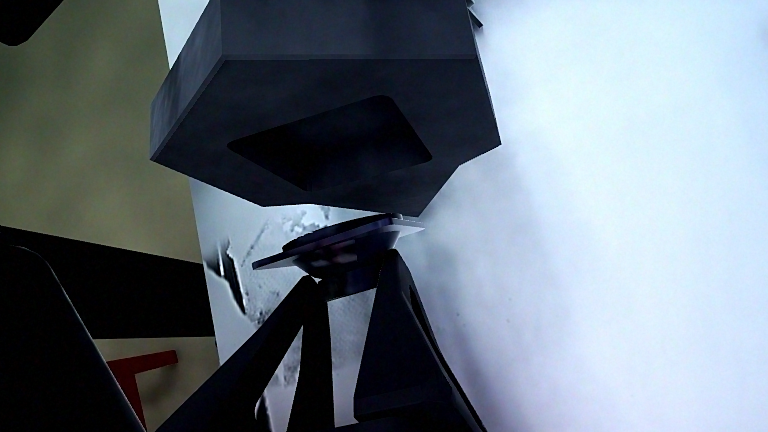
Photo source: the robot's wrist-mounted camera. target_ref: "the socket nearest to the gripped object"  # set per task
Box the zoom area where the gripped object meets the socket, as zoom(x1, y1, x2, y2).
zoom(130, 0, 520, 390)
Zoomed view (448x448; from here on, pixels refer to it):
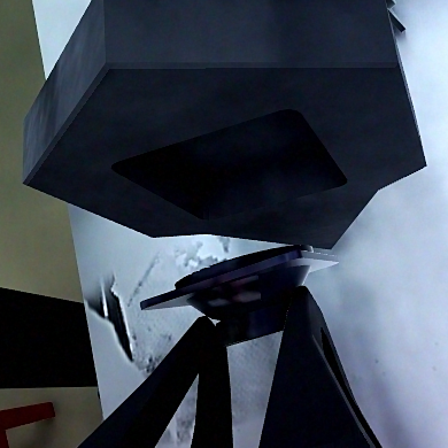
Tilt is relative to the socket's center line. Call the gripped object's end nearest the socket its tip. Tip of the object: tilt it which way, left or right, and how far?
9.2° to the right
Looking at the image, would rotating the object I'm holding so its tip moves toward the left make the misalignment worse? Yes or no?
Yes
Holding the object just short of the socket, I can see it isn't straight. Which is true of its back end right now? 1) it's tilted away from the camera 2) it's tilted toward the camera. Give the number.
1
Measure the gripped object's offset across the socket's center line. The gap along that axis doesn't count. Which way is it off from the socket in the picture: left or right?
Left
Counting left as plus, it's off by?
2 mm
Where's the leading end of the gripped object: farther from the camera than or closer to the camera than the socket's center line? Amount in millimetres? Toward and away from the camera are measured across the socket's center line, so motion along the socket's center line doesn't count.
27 mm farther
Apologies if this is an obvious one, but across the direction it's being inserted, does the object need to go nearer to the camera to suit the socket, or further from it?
nearer
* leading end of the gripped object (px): (243, 263)
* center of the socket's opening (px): (240, 176)
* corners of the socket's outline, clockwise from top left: (104, 166), (295, 105), (350, 184), (205, 221)
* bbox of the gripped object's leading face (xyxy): [173, 241, 311, 284]
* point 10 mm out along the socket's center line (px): (244, 207)
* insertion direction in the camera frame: [-0.13, -0.95, 0.28]
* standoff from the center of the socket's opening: 19 mm
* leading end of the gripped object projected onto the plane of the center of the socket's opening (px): (237, 209)
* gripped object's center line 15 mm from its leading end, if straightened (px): (248, 308)
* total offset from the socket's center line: 27 mm
